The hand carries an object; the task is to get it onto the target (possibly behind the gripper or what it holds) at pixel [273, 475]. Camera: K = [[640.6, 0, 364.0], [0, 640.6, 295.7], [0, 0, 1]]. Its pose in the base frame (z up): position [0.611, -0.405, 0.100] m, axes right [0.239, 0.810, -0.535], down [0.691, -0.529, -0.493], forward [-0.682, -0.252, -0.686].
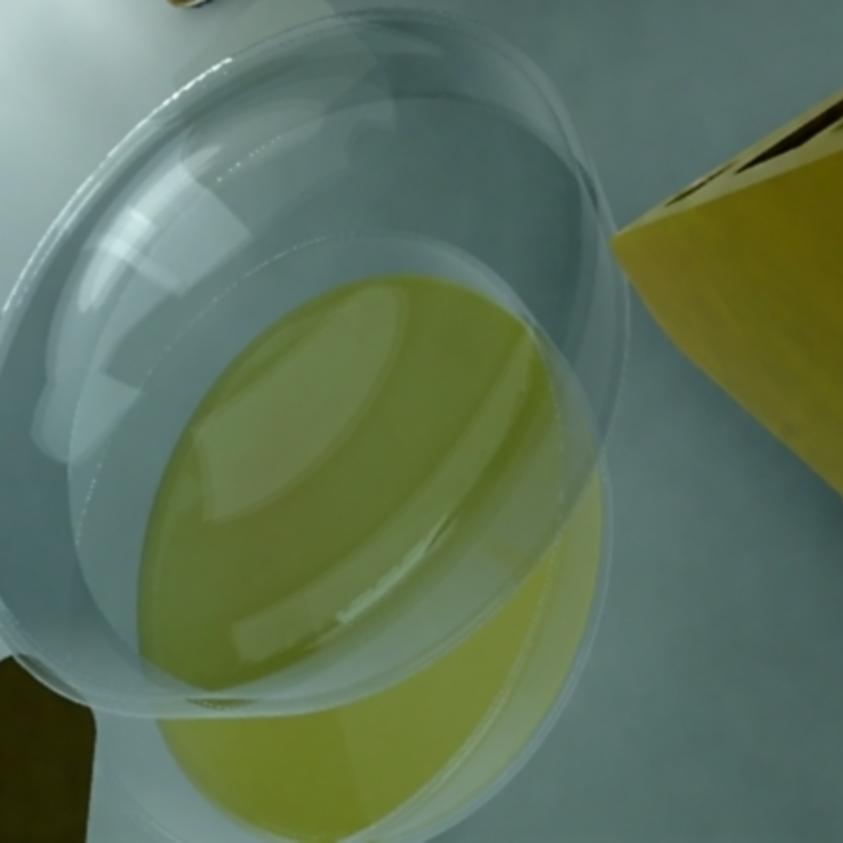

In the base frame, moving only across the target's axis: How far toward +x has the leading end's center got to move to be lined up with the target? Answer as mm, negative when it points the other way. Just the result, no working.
14.2
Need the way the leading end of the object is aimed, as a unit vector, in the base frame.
[-0.07, -0.04, -1.00]
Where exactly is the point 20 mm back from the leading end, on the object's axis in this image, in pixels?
[216, 281]
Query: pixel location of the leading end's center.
[295, 339]
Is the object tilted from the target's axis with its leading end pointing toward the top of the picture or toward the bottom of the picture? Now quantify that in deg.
up, 1 degree
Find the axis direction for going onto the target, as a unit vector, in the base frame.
[0.00, 0.00, -1.00]
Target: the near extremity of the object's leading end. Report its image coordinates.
[594, 484]
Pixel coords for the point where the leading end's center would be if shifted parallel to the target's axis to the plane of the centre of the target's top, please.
[328, 364]
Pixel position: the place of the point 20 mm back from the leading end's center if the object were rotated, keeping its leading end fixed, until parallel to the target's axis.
[210, 277]
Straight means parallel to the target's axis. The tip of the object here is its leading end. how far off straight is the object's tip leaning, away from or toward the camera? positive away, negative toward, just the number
+5°
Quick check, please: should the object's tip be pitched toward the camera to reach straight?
Yes
